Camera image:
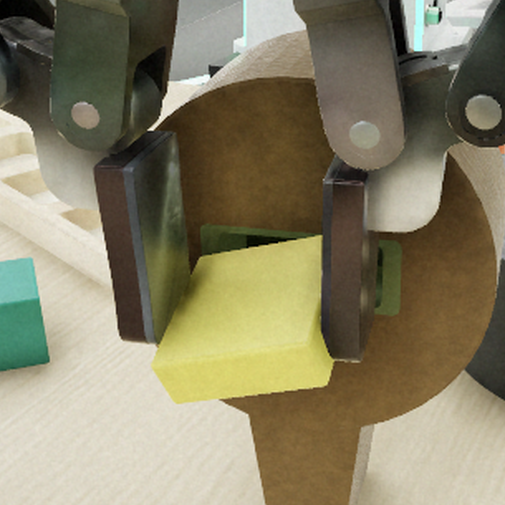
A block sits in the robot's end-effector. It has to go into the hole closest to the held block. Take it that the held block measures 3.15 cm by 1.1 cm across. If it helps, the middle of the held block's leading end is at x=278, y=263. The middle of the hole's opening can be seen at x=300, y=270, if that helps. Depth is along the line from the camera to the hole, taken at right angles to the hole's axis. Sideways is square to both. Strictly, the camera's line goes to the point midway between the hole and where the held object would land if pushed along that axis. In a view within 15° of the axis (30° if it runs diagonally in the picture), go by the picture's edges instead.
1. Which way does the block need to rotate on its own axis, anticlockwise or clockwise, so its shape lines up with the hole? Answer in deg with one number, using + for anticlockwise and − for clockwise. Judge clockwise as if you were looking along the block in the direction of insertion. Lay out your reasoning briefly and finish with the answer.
Across its leading end, its midline runs from x=209, y=274 to x=350, y=251
Matched to the hole, that would run from x=202, y=257 to x=354, y=269
So it's rolled about 17° anticlockwise
Answer: -17
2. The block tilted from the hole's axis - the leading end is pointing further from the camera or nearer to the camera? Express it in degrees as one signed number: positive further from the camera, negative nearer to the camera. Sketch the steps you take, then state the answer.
Leading end at x=278, y=263
30 mm back along its center line: x=240, y=369
If it were straight, that would be at x=234, y=338
The difference has a component of 26.9 px further from the camera
At about 4.58 px/mm, that's 26.9 / 4.58 = 5.9 mm
Its tail end leans asin(5.9 / 30) = 11° that way, so its leading end points nearer to the camera
Answer: -11
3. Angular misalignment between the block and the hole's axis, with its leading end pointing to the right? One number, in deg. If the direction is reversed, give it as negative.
-7
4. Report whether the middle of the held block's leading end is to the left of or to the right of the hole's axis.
left
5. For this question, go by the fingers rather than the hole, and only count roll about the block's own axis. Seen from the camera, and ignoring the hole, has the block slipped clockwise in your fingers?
No
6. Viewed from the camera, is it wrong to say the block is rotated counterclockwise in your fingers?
No
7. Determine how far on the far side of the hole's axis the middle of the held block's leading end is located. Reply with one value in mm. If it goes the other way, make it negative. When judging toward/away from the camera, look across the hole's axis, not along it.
-1.8
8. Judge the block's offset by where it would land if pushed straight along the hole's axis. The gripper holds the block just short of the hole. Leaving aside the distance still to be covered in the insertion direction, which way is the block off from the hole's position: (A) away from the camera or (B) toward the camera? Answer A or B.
B
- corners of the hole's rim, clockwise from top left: x=217, y=231, x=383, y=246, x=382, y=308, x=221, y=292
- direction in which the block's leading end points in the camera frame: [0.15, -0.65, 0.75]
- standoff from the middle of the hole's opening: 4.9 mm
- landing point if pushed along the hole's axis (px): x=284, y=252
